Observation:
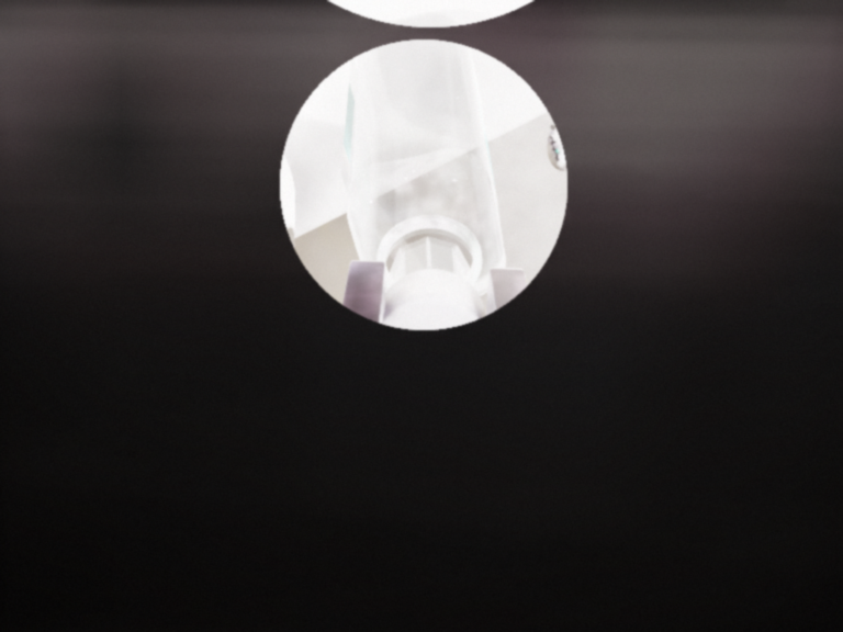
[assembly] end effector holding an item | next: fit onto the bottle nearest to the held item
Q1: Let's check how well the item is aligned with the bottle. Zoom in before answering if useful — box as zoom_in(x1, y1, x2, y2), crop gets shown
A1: zoom_in(350, 240, 530, 420)
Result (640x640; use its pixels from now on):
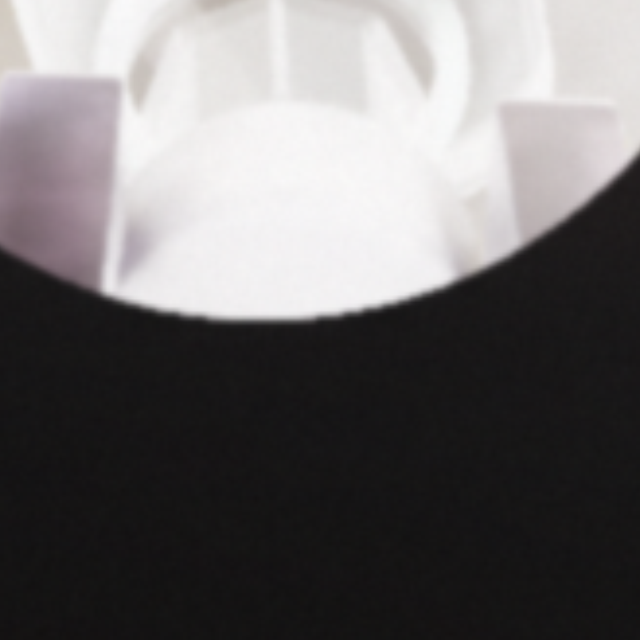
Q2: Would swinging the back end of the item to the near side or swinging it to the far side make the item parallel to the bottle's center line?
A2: far side
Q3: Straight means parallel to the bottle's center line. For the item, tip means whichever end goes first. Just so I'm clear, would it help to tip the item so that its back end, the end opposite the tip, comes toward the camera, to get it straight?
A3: No
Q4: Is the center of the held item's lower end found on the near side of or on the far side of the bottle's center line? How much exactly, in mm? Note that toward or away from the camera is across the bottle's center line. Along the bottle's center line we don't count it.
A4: 0 mm
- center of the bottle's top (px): (288, 207)
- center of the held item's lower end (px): (289, 285)
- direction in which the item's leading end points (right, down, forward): [0.00, -0.35, 0.94]
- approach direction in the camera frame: [-0.02, -0.63, 0.77]
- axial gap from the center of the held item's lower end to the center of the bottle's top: 8 mm
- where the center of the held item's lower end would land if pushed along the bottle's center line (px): (284, 202)
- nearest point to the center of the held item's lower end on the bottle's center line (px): (292, 290)
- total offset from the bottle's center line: 0 mm
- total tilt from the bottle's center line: 19°
